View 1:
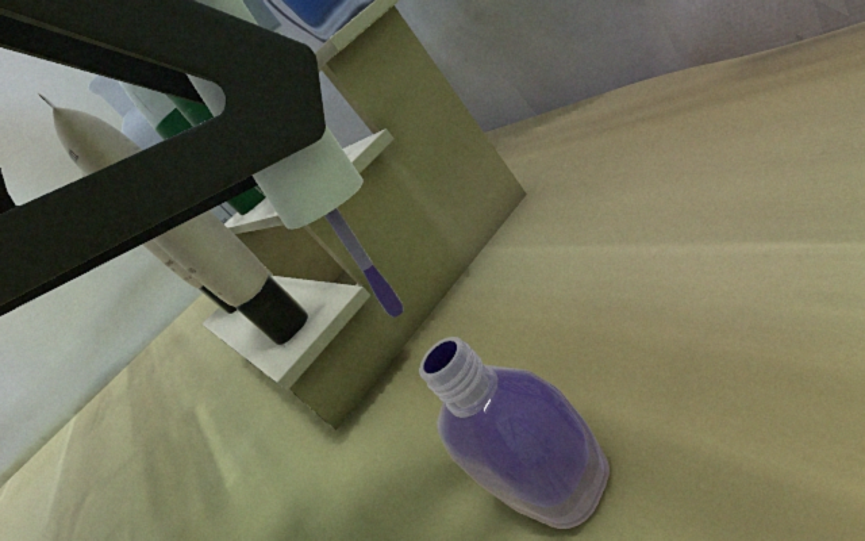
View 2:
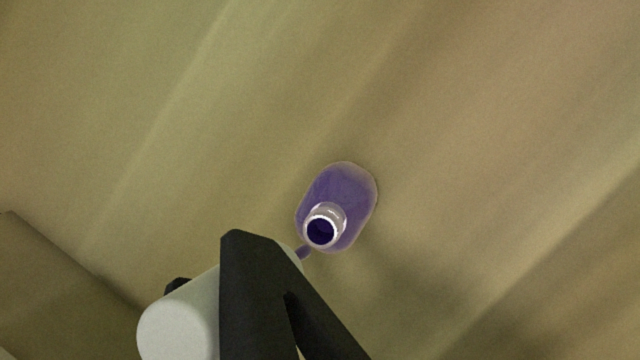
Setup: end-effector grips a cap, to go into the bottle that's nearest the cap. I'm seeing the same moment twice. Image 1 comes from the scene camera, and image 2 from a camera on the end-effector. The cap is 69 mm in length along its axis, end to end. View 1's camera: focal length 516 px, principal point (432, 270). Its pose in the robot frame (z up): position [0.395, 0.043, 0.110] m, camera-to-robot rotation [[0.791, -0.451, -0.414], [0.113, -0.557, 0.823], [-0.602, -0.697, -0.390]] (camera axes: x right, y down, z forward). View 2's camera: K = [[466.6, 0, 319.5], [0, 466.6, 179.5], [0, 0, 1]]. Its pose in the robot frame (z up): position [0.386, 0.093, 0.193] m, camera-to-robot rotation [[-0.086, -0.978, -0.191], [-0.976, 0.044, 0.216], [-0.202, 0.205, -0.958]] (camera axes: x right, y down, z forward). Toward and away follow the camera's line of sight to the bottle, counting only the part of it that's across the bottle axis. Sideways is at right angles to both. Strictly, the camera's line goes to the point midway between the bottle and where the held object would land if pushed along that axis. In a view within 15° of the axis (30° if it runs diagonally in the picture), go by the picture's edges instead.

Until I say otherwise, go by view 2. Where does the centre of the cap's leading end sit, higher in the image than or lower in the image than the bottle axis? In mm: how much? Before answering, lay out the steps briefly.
Leading end at (306, 249), bottle at (320, 231)
Gap along the axis ≈ 13.8 mm
Pushed straight in, it lands at (316, 234)
Its miss has a component of 3.6 px down in the image
Scale that way ≈ 2.92 px/mm
Offset = 3.6 / 2.92 = 1.2 mm
=> lower, 1.2 mm
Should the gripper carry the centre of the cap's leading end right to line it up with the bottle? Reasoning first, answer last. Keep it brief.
Leading end at (306, 249), bottle at (320, 231)
Gap along the axis ≈ 13.8 mm
Pushed straight in, it lands at (316, 234)
Its miss has a component of 3.9 px left
Scale that way ≈ 3.0 px/mm
Offset = 3.9 / 3.0 = 1.3 mm
=> yes
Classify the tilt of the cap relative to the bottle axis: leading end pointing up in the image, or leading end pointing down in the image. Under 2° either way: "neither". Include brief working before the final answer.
Leading end at (306, 249)
50 mm back along its center line: (226, 304)
If it were straight, that would be at (248, 338)
The difference has a component of 29.7 px up in the image
At about 4.66 px/mm, that's 29.7 / 4.66 = 6.4 mm
Its back end leans asin(6.4 / 50) = 7° that way, so its leading end points down in the image
=> down
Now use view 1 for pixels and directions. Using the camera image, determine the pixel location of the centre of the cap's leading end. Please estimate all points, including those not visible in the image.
(397, 313)
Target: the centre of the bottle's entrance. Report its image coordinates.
(439, 356)
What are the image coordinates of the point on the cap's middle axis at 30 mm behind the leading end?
(318, 194)
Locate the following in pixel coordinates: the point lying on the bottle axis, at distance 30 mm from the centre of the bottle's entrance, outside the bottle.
(349, 260)
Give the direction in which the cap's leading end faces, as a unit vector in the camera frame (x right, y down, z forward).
[0.48, 0.79, 0.38]
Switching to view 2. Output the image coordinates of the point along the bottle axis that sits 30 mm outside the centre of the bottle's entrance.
(297, 266)
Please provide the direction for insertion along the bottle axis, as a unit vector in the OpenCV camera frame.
[0.20, -0.21, 0.96]
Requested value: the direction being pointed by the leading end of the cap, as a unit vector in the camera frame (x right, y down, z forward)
[0.29, -0.07, 0.96]
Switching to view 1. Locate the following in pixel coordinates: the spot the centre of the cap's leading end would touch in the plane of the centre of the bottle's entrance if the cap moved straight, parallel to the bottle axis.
(436, 354)
